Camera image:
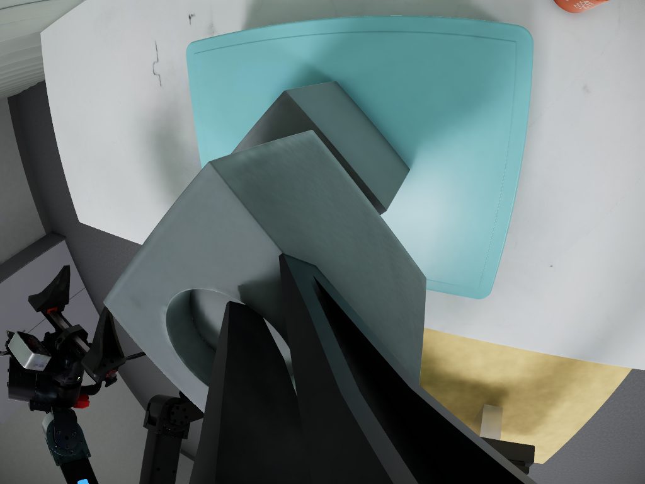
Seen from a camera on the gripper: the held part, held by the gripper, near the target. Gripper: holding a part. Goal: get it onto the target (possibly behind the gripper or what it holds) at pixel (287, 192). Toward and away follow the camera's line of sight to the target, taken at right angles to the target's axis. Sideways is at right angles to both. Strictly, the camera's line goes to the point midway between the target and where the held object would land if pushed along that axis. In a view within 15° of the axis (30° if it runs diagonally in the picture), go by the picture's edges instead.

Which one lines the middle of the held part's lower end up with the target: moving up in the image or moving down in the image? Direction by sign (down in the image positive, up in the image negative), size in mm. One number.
-32.3
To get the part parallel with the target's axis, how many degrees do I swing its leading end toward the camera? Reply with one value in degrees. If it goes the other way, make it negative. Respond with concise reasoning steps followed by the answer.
Leading end at (305, 253)
50 mm back along its center line: (263, 306)
If it were straight, that would be at (252, 314)
The difference has a component of 11.8 px toward the camera
At about 1.44 px/mm, that's 11.8 / 1.44 = 8.2 mm
Its rear end leans asin(8.2 / 50) = 9° that way, so its leading end points away from the camera
Answer: 9
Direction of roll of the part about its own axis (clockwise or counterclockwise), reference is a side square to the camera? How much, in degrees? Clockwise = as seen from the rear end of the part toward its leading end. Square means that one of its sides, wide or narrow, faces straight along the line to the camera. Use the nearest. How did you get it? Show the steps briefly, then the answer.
Across its leading end, its midline runs from (250, 186) to (357, 315)
Square to the camera, that would run from (238, 200) to (371, 305)
So it's rolled about 14° clockwise
Answer: clockwise, 14°
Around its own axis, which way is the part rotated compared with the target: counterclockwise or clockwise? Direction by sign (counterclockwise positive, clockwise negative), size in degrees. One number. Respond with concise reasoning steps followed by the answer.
Across its leading end, its midline runs from (250, 186) to (357, 315)
Matched to the target, that would run from (248, 187) to (358, 315)
So it's rolled about 1° clockwise
Answer: -1
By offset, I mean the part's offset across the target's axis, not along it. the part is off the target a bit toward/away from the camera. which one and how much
toward, 10.3 mm
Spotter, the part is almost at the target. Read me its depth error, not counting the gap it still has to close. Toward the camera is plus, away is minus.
+10.3 mm
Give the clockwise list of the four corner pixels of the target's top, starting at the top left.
(284, 89), (387, 211), (291, 274), (210, 179)
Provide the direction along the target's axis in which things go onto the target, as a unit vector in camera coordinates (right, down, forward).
[0.40, -0.48, 0.78]
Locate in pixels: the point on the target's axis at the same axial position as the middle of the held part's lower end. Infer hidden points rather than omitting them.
(253, 218)
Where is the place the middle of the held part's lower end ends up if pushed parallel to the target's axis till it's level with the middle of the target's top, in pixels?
(332, 221)
